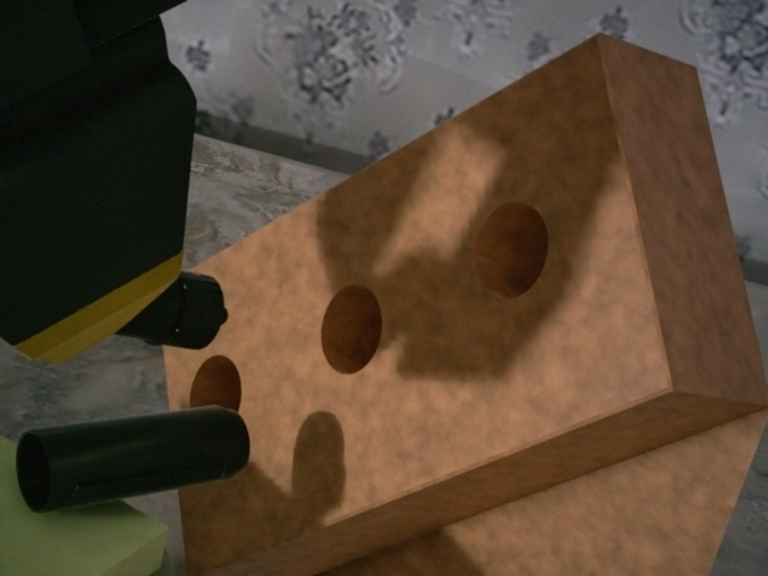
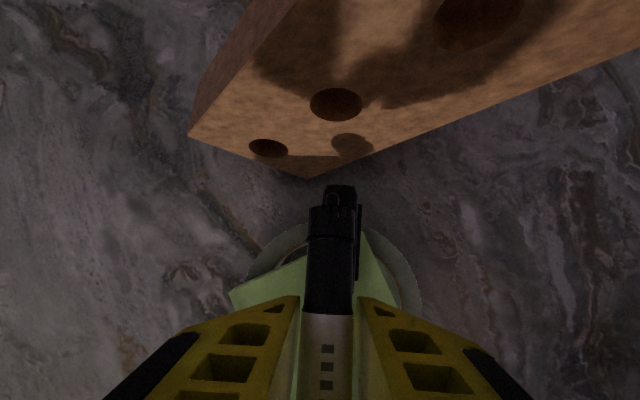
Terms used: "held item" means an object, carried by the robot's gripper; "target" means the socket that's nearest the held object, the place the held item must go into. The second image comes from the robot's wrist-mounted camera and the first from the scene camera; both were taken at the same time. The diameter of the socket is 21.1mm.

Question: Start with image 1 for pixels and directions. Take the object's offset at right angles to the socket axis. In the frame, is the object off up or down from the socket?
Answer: down
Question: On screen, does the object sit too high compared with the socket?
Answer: No
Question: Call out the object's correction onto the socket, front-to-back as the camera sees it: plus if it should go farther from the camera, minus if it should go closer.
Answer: -1 mm
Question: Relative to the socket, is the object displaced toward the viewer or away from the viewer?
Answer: Away from the viewer
